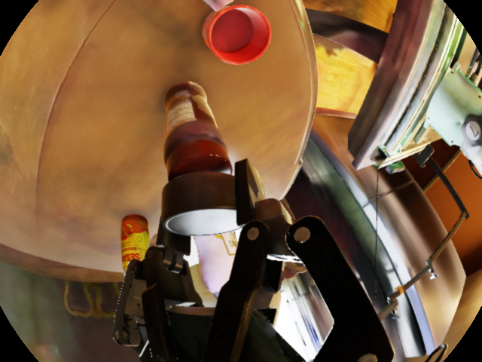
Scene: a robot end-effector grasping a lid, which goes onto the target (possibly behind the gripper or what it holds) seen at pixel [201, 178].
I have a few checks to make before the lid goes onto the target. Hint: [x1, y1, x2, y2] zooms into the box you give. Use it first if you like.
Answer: [130, 120, 280, 270]
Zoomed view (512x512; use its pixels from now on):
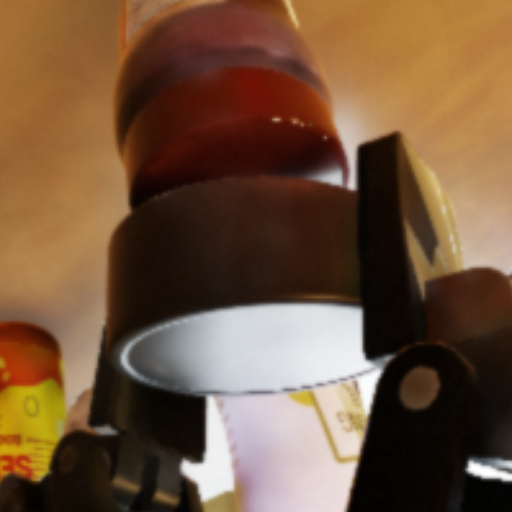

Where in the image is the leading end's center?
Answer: (256, 253)

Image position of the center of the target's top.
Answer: (244, 200)

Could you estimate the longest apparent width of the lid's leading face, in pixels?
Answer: 295

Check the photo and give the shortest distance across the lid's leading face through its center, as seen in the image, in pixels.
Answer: 135

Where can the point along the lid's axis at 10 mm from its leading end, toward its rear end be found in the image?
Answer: (261, 308)

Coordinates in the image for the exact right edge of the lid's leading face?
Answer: (403, 237)

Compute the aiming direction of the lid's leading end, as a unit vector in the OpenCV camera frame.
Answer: [-0.15, -0.86, 0.48]

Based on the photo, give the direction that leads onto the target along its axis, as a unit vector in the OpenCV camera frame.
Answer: [-0.31, -0.76, 0.56]

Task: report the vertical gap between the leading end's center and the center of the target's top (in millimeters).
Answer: 12.0

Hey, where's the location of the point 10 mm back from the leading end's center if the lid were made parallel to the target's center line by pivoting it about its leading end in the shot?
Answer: (270, 303)

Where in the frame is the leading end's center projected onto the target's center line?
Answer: (257, 254)

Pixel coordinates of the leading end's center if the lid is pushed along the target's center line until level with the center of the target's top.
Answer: (243, 199)

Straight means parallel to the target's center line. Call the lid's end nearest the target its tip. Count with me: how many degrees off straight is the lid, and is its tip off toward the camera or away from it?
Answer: 7 degrees, toward the camera.

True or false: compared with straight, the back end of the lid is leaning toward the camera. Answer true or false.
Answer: false

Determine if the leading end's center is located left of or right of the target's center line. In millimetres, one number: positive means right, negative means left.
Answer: -0.1
